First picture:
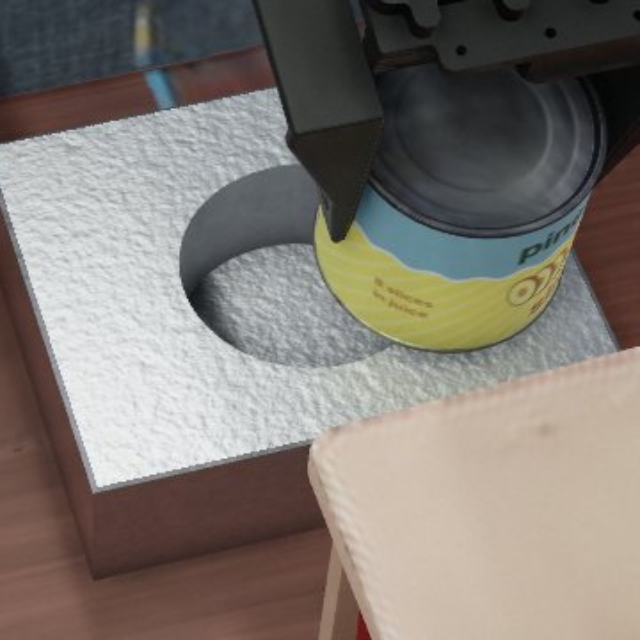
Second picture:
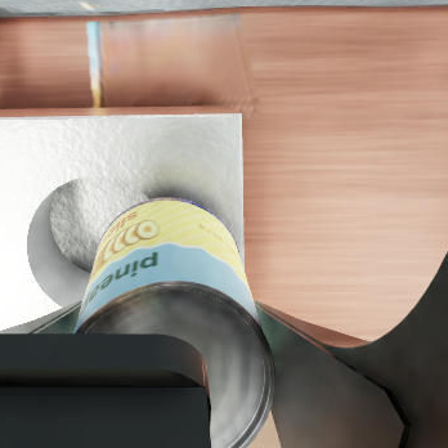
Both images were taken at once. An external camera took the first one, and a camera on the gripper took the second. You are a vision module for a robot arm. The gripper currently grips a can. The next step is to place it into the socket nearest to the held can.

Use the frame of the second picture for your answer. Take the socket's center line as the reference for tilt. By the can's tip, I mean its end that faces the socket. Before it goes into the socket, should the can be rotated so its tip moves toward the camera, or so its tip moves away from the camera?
It should be rotated so its tip moves away from the camera.
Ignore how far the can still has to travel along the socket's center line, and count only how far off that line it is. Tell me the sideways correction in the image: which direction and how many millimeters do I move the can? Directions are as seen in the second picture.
Left, 33 mm
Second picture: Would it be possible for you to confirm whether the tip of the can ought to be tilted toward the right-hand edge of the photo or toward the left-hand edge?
It ought to be tilted toward the right-hand edge.
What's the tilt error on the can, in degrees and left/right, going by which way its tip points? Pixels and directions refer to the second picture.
1.9° left
